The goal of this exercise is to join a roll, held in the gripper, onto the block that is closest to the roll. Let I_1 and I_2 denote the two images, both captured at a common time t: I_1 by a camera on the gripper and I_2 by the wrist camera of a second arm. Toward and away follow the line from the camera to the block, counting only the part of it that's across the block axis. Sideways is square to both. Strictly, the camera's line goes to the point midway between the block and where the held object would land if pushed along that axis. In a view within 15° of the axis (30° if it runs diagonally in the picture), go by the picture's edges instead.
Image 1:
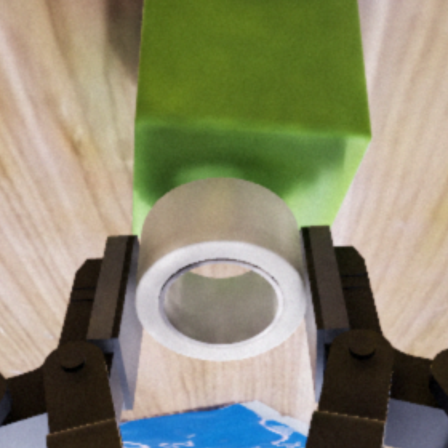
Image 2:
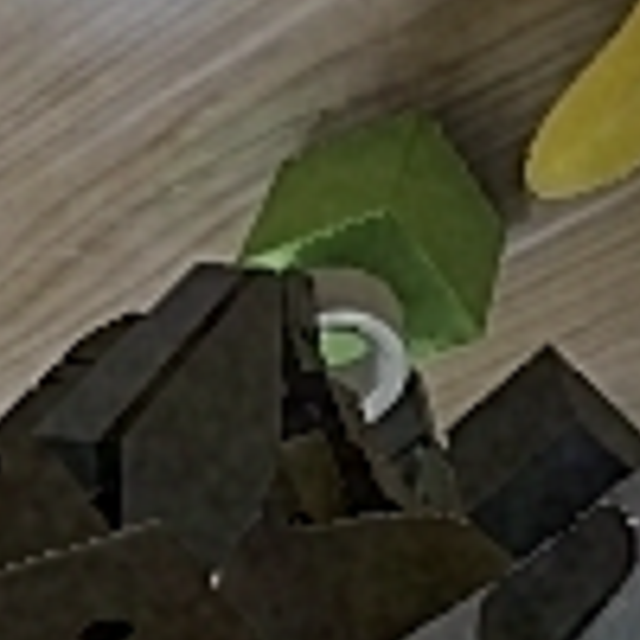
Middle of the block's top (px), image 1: (240, 194)
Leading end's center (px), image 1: (220, 239)
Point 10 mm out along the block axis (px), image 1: (240, 228)
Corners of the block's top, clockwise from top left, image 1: (134, 121), (375, 139), (322, 251), (131, 239)
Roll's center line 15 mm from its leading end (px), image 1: (220, 281)
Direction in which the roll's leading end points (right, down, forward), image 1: [-0.01, -0.66, 0.75]
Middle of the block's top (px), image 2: (359, 305)
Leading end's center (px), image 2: (331, 326)
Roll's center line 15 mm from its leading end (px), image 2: (333, 356)
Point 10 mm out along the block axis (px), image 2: (351, 329)
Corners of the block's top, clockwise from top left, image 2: (229, 268), (388, 210), (485, 341), (332, 393)
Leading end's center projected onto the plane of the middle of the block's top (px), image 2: (341, 297)
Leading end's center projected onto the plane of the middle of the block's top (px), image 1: (220, 200)
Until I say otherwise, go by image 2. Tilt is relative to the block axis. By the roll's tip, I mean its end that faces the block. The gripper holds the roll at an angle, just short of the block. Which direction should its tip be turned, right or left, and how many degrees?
Right, 13 degrees
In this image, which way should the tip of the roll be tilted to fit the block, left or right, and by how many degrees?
Right, 13 degrees
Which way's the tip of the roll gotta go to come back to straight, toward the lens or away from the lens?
Toward
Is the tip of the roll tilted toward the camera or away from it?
away
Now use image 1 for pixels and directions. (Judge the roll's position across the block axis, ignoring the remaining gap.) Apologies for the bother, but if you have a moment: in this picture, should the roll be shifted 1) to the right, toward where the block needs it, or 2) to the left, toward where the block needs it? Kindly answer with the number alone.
1
